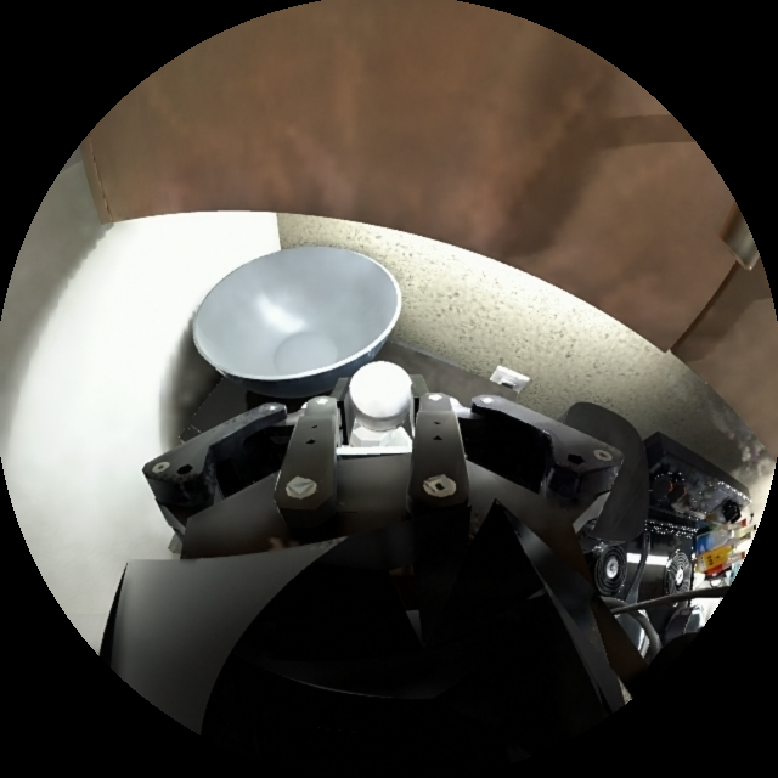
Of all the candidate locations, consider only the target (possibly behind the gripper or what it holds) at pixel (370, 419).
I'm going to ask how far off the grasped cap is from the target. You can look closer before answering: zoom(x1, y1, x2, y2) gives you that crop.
zoom(310, 320, 440, 450)
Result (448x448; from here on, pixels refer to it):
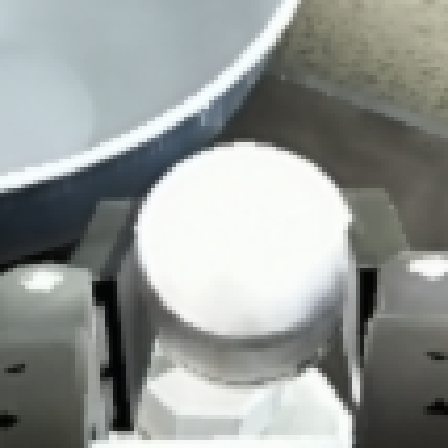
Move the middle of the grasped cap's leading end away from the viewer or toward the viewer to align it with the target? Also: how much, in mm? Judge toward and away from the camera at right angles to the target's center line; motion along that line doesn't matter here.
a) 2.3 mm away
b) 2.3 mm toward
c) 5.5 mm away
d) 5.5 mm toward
d
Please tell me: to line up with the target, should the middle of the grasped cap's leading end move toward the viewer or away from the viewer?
Toward
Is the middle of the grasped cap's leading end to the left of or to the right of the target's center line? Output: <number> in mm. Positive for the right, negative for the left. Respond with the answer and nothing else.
+4.8
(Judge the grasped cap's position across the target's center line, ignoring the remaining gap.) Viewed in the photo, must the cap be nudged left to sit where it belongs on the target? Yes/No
Yes
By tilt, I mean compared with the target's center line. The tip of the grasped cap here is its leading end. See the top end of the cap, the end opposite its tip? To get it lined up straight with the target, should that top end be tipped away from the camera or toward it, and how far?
Away from the camera, 14 degrees.
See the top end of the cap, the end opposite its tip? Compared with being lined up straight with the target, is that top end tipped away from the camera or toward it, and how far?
Toward the camera, 14 degrees.
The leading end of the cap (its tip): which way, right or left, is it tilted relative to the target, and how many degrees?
Right, 5°
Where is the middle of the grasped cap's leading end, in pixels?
x=247, y=293
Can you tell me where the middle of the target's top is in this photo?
x=209, y=345
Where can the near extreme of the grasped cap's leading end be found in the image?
x=237, y=392
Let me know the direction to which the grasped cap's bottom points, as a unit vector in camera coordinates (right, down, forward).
[0.01, 0.36, 0.93]
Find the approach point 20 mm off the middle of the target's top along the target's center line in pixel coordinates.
x=216, y=279
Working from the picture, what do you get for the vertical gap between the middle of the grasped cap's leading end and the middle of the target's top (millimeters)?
8.4 mm
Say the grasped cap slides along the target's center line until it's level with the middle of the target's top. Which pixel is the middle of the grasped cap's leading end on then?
x=243, y=319
